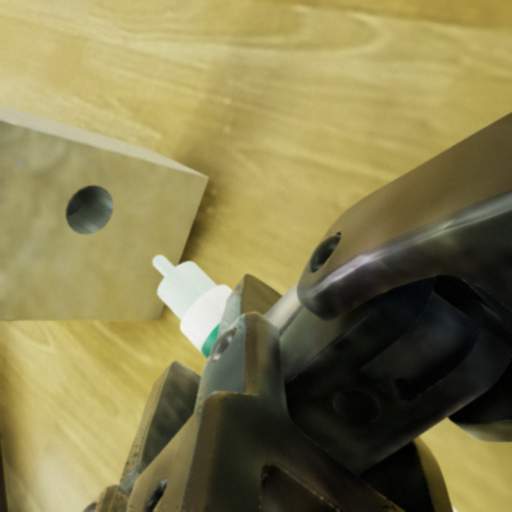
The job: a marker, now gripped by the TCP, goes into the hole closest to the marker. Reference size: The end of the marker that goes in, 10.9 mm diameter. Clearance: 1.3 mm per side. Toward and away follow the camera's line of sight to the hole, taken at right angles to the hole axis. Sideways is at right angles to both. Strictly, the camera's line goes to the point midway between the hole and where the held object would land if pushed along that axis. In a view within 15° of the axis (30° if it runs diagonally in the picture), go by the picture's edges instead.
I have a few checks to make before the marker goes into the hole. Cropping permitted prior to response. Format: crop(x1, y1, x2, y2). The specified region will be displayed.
crop(0, 120, 230, 350)
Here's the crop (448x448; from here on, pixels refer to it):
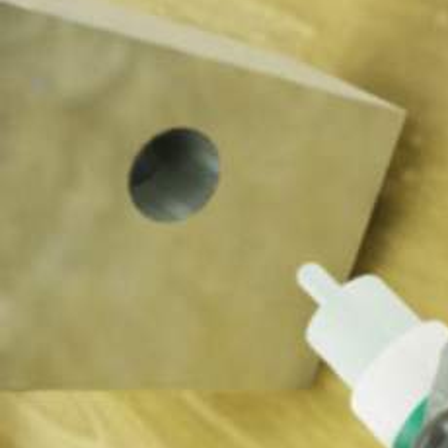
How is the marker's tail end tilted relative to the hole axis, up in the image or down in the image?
down
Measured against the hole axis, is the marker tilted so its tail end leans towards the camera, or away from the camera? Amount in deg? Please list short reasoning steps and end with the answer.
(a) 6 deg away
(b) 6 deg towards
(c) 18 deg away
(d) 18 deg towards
Leading end at (302, 267)
10 mm back along its center line: (355, 322)
If it were straight, that would be at (352, 301)
The difference has a component of 18.6 px away from the camera
At about 6.0 px/mm, that's 18.6 / 6.0 = 3.1 mm
Its tail end leans asin(3.1 / 10) = 18° that way, so its leading end points towards the camera
=> c
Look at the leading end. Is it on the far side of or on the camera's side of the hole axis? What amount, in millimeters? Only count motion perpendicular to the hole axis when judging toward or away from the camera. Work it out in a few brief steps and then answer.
Leading end at (302, 267), hole at (175, 175)
Gap along the axis ≈ 28.1 mm
Pushed straight in, it lands at (184, 187)
Its miss has a component of 13.3 px away from the camera
Scale that way ≈ 6.28 px/mm
Offset = 13.3 / 6.28 = 2.1 mm
=> far side, 2.1 mm
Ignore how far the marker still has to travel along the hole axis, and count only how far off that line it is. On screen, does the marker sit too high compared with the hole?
No
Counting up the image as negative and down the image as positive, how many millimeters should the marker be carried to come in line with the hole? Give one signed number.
-0.6 mm
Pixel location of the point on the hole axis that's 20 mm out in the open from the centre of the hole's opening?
(257, 230)
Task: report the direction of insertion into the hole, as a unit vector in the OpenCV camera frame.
[-0.68, -0.39, 0.62]
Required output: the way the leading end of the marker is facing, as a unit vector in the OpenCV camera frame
[-0.68, -0.64, 0.35]
